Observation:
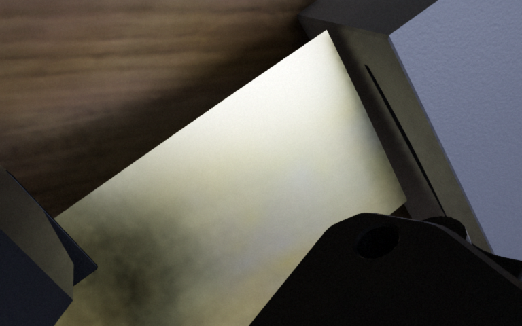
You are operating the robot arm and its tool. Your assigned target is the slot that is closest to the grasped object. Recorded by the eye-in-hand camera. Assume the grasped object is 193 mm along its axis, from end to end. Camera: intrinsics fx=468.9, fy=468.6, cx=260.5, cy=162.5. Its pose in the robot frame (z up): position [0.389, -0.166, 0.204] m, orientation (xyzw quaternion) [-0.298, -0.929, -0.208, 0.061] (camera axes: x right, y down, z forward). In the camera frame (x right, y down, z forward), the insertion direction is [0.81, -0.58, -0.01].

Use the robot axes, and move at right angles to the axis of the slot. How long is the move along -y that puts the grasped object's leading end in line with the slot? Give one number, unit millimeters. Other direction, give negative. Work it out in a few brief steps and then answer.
Move down in the image ≈ 20.2 mm, along [0.00, 0.85, 0.53]
Move farther from the camera ≈ 0.9 mm, along [0.00, 0.53, -0.85]
y: 20.2 × 0.85 + 0.9 × 0.53 = 17.6 mm
Final answer: -17.6

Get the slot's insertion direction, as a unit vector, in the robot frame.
[-1.00, 0.00, 0.00]

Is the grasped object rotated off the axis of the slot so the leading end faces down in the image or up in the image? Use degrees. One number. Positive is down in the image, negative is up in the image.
-2

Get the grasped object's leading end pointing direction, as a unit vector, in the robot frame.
[-0.99, 0.05, -0.15]

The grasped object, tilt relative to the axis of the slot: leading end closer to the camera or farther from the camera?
farther

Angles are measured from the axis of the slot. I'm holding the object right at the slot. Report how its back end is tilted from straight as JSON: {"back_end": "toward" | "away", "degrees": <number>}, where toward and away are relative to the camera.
{"back_end": "toward", "degrees": 9}

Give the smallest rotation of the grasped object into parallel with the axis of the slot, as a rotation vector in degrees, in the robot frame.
[0, 9, 3]

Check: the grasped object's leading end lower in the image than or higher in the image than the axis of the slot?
higher

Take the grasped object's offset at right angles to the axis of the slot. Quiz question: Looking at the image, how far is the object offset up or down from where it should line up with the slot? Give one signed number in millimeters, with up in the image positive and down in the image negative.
+20.2 mm

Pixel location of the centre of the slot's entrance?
[415, 157]

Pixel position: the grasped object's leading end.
[371, 123]

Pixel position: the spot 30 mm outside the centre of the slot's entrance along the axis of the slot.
[351, 203]

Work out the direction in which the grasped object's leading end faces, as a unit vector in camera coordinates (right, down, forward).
[0.80, -0.59, 0.15]

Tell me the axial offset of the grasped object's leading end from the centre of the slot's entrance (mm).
5.8

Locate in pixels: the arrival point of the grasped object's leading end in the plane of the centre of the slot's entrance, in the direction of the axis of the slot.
[384, 114]
